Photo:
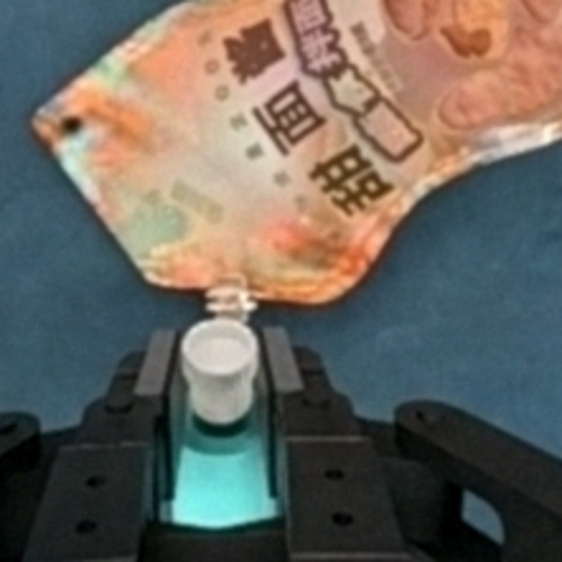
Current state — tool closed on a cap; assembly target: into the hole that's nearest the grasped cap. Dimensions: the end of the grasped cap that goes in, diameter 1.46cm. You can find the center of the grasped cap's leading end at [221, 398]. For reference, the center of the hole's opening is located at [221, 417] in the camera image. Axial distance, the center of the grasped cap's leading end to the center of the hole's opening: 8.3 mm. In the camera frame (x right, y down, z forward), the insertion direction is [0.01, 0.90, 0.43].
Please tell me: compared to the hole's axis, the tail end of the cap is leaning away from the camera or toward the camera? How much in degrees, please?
Toward, 13 deg
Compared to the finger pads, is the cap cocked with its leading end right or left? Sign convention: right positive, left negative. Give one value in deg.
0
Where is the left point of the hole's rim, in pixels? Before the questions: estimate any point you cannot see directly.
[191, 418]
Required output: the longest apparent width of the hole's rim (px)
61 px
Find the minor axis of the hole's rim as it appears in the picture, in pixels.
41 px
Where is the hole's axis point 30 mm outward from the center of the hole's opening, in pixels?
[219, 315]
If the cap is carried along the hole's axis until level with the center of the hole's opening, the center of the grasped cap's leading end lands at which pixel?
[222, 425]
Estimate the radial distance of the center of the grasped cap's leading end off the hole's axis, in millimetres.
3.1 mm
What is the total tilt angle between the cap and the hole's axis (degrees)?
13 deg
